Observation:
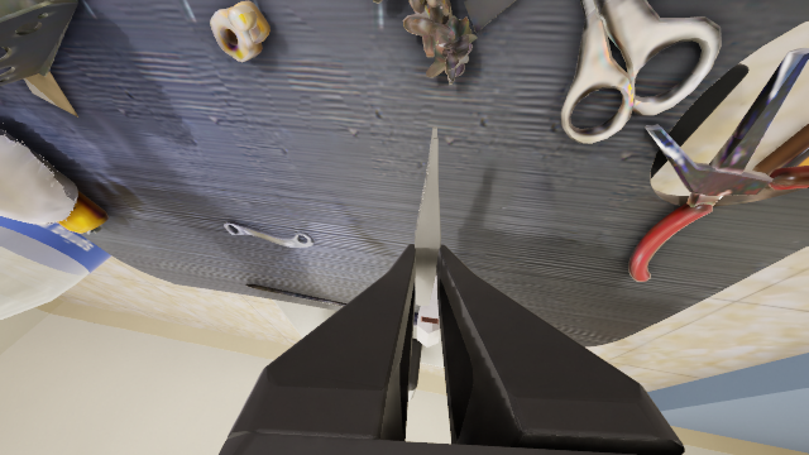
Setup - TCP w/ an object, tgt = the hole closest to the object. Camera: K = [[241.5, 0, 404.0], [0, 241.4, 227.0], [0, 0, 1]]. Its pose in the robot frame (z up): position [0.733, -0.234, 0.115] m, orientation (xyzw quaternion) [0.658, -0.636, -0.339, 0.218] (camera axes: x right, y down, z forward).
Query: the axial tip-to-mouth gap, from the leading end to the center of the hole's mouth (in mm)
16.1 mm
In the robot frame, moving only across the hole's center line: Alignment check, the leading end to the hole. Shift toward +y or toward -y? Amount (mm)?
-y, 5.0 mm
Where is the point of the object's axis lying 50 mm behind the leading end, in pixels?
(425, 263)
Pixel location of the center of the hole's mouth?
(429, 320)
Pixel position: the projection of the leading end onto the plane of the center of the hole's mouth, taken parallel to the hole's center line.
(422, 315)
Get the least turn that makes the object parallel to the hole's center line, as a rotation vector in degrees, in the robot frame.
[0, 5, 1]
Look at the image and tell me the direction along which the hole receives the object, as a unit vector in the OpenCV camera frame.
[0.04, 0.69, 0.72]
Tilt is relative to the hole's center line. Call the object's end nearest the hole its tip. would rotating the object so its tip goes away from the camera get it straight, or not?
no
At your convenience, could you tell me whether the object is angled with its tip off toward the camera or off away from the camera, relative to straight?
Away
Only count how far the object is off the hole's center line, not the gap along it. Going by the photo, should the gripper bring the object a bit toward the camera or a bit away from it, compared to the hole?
A bit toward the camera, 2.8 mm.
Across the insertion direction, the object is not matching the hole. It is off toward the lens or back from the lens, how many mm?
Back from the lens, 2.8 mm.
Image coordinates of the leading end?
(422, 304)
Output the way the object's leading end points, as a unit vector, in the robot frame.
[-1.00, 0.02, -0.09]
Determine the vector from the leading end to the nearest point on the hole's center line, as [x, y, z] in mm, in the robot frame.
[0.0, -5.0, 2.6]
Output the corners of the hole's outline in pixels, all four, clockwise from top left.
(422, 316), (437, 319), (437, 323), (421, 321)
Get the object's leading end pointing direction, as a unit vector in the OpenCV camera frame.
[0.03, 0.62, 0.78]
